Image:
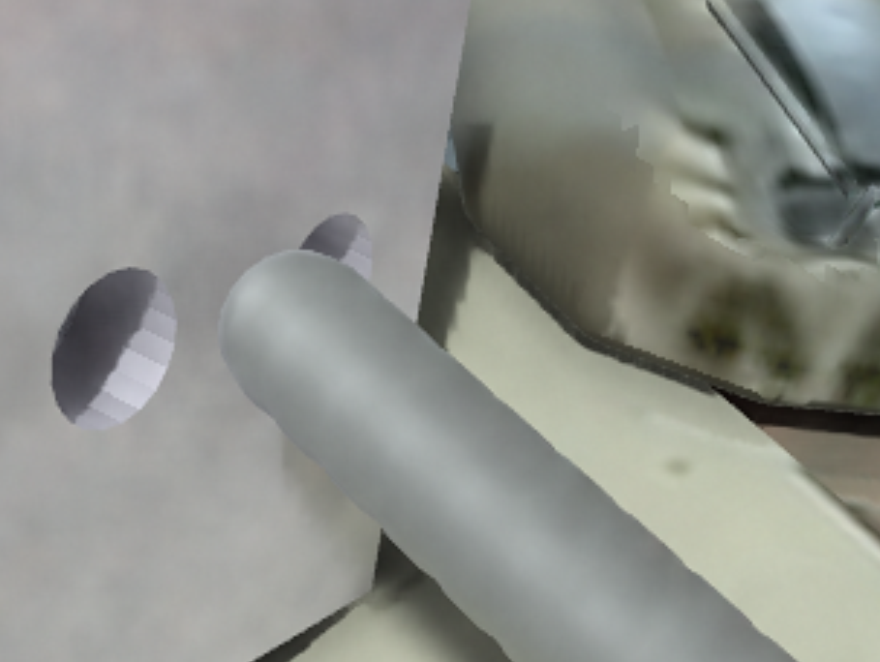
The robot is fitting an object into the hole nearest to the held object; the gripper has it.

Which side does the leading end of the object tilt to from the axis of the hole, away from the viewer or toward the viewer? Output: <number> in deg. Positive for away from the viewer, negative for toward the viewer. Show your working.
If it were straight, the object would be seen about 58° from end-on
It's seen about 41° from end-on
Its back end leans 58 - 41 = 17° toward the viewer, so its leading end points away from the viewer
Answer: 17
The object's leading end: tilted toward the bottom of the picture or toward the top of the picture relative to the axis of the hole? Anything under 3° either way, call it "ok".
Up
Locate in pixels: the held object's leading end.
(281, 314)
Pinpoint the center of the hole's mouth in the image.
(116, 350)
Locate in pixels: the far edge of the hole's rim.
(165, 372)
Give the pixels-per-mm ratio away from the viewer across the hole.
6.2
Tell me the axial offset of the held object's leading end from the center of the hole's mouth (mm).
15.6
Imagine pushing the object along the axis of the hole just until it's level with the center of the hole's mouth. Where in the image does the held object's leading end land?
(159, 253)
